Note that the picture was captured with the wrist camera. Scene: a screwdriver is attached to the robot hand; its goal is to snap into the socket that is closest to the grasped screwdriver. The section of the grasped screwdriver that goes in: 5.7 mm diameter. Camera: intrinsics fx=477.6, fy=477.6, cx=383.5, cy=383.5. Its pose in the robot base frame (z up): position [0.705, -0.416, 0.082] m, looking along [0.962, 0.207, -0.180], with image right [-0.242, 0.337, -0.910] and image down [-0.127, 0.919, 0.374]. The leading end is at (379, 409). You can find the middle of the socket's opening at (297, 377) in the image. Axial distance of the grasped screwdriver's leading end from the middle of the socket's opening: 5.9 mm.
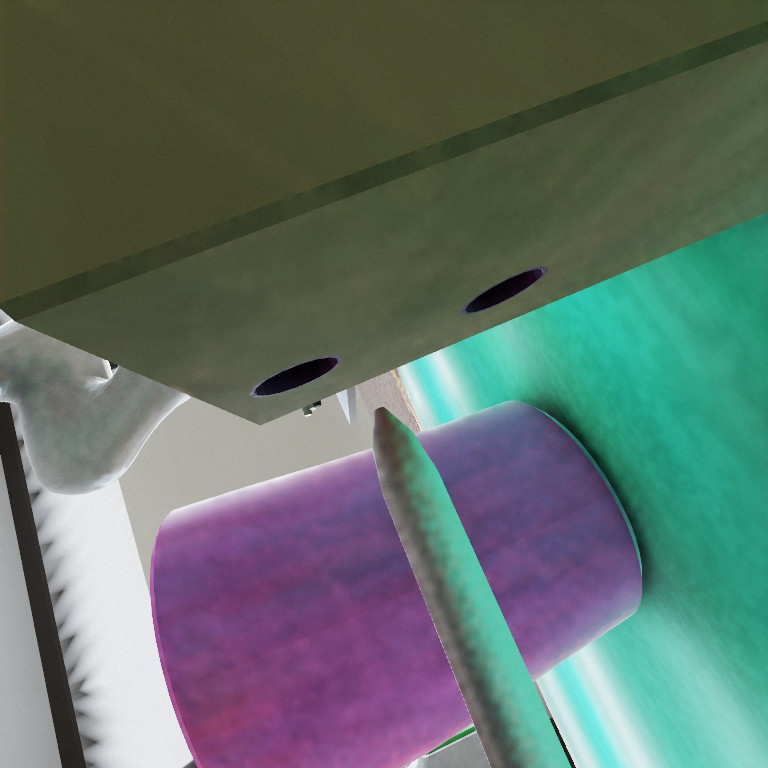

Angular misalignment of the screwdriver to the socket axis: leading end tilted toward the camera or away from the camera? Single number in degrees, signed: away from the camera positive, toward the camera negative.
13
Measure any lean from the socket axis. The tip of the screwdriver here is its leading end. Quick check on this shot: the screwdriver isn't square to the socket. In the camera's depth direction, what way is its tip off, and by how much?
Away from the camera, 13°
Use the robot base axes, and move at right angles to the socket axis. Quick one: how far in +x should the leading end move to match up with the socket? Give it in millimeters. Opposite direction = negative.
-1.7
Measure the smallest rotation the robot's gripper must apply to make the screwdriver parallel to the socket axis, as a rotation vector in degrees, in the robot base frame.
[-3, -1, -13]
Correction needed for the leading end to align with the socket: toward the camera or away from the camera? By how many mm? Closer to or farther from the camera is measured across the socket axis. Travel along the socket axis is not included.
Toward, 2.4 mm
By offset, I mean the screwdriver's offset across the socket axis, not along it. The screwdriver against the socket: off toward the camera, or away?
away
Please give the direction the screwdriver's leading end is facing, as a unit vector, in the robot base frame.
[0.55, -0.84, -0.05]
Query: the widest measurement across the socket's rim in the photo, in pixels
89 px
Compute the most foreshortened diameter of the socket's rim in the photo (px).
20 px
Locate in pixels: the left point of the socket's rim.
(255, 394)
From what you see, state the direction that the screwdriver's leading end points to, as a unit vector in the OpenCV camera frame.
[-0.37, -0.86, 0.36]
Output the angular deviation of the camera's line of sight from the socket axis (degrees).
77°
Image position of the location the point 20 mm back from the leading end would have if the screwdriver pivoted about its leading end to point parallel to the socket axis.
(462, 600)
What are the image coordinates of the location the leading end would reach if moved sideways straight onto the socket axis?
(320, 432)
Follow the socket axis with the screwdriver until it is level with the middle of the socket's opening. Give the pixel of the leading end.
(356, 358)
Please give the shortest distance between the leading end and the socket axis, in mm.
6.7 mm
